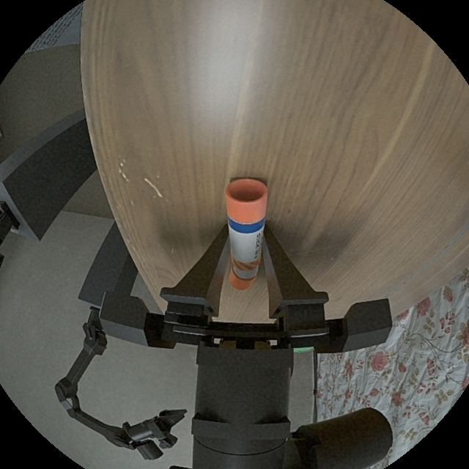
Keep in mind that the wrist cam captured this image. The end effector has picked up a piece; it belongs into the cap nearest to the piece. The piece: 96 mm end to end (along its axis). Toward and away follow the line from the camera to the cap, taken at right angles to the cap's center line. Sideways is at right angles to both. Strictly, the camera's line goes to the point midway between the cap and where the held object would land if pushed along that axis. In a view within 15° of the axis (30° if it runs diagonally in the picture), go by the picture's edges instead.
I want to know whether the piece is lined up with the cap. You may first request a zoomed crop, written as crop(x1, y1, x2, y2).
crop(200, 200, 300, 300)
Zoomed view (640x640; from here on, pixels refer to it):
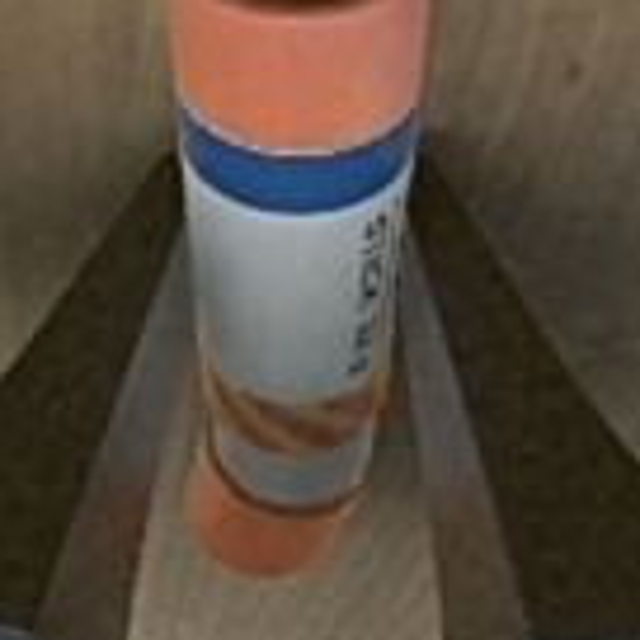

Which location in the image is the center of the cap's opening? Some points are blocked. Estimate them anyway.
(289, 443)

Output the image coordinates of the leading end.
(293, 436)

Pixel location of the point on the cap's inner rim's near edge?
(262, 506)

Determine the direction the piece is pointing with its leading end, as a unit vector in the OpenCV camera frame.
[0.04, 0.65, 0.76]

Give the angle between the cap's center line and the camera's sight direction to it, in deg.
33

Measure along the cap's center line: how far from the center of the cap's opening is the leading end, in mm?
5 mm

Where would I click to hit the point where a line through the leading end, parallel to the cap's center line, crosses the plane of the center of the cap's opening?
(287, 451)

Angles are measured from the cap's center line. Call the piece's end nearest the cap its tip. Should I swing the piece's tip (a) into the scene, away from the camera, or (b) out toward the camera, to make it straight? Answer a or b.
b

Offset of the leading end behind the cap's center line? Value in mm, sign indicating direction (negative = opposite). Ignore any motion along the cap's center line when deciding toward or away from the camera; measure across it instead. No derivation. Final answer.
-2

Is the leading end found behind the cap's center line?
no

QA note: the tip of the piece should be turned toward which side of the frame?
Left

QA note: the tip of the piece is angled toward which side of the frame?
Right

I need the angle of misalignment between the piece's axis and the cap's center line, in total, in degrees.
12
